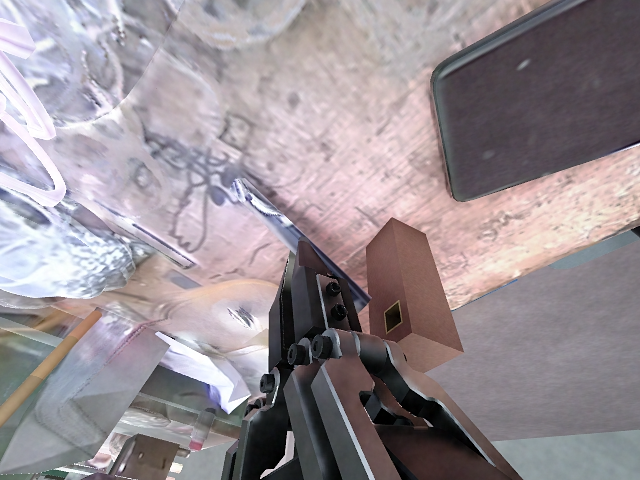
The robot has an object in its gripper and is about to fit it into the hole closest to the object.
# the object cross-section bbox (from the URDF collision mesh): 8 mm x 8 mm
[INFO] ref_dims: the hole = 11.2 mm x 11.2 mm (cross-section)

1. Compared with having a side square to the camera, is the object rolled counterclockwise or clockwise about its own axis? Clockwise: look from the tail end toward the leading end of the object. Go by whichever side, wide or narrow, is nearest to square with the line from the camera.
Clockwise
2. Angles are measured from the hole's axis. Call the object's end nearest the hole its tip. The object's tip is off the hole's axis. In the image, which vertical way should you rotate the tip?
Up
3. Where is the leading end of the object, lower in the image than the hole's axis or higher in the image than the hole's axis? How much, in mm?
Lower, 0.2 mm
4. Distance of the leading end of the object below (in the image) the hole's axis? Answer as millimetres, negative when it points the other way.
+0.2
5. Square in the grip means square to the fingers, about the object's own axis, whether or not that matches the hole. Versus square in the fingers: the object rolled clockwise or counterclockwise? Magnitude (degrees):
Clockwise, 0.5°
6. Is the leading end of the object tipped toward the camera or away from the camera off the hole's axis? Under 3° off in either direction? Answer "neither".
Toward
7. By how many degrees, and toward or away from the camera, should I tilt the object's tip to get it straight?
21.9 degrees, away from the camera.
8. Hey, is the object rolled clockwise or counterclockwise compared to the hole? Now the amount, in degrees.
Counterclockwise, 9.0°
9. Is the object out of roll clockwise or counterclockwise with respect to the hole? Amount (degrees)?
Counterclockwise, 9.0°
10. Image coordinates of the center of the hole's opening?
[392, 316]
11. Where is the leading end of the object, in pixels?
[364, 306]
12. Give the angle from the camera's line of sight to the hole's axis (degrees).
57.5°
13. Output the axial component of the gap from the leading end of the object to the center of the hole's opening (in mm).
16.2 mm
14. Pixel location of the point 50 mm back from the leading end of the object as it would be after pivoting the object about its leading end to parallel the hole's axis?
[268, 268]
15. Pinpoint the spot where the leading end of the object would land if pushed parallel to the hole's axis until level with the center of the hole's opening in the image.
[392, 317]
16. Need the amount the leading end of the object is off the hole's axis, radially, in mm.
0.2 mm
